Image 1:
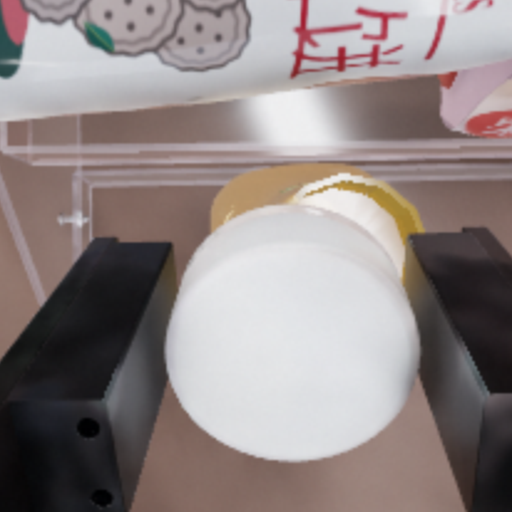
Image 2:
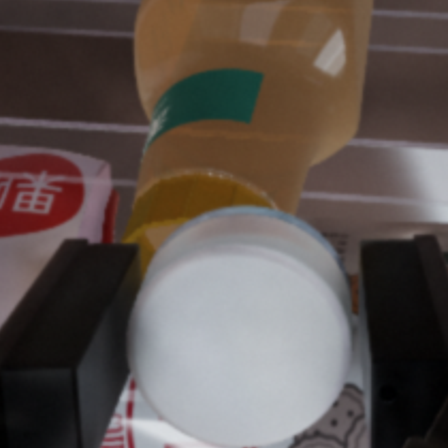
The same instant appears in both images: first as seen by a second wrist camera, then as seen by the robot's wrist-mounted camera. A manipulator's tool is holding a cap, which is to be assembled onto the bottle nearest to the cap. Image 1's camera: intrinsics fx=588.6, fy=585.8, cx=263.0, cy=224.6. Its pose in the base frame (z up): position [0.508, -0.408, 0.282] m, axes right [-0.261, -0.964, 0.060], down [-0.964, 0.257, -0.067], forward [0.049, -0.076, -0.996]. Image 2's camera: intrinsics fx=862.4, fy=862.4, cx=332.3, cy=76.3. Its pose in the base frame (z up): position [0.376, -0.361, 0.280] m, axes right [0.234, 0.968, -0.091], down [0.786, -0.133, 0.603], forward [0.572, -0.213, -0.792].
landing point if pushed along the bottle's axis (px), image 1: (283, 303)
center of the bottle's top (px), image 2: (196, 274)
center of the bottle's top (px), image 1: (349, 255)
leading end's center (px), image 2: (247, 302)
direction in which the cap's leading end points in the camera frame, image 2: [-0.02, -0.23, 0.97]
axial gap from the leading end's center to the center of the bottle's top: 13.3 mm
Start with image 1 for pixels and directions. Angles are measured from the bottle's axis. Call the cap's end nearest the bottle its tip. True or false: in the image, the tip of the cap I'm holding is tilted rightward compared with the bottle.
True
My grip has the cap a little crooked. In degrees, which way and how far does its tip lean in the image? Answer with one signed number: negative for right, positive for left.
-5°
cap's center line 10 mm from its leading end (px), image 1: (291, 338)
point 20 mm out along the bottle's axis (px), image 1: (374, 253)
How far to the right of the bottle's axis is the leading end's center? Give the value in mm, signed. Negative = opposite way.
-13.3
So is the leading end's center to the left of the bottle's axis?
yes
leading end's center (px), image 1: (290, 308)
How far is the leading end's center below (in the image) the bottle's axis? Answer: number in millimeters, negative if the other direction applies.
9.6
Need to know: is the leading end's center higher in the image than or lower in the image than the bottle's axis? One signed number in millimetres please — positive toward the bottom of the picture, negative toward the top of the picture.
9.6
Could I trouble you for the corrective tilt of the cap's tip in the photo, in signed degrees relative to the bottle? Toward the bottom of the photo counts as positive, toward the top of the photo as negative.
+24°
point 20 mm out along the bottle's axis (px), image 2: (172, 357)
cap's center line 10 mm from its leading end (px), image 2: (242, 330)
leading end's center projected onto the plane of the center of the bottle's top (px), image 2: (258, 248)
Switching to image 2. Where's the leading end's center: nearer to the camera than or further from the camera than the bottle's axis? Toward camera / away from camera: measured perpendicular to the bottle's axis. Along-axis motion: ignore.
nearer
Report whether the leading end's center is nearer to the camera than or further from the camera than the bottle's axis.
nearer
